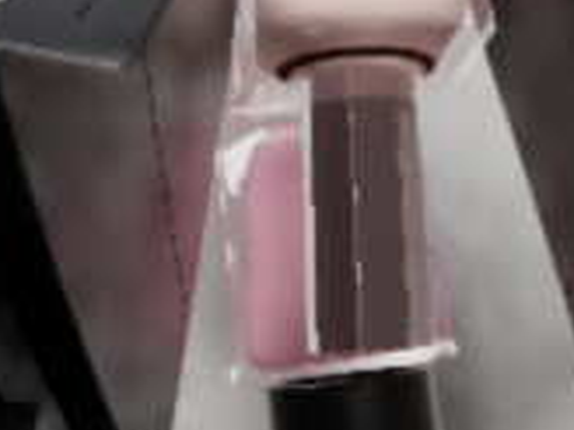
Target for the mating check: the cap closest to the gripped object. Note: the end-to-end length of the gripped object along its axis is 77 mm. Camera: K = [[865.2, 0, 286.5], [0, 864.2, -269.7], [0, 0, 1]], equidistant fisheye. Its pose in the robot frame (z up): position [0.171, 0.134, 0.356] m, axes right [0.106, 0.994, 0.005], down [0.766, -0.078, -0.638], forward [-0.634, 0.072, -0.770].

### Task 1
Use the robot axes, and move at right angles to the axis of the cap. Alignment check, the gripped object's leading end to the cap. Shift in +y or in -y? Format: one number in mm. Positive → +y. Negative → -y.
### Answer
-3
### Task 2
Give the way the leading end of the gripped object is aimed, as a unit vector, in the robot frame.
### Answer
[1.00, -0.09, -0.01]
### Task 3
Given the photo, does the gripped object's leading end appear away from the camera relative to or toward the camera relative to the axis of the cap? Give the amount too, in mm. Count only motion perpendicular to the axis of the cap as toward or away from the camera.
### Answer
Unclear from this view: somewhere between 18 mm toward and 7 mm away. A closer look or another angle would help.
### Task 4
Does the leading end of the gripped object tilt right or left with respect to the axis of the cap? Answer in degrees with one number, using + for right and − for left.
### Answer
-5.2
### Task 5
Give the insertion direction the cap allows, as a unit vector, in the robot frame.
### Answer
[1.00, 0.00, 0.00]
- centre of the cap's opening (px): (348, 376)
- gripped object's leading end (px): (369, 350)
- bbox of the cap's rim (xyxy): [278, 366, 417, 385]
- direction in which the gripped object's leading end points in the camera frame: [0.02, 0.77, -0.63]
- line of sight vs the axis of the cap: 86.3°
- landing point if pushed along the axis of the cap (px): (372, 373)
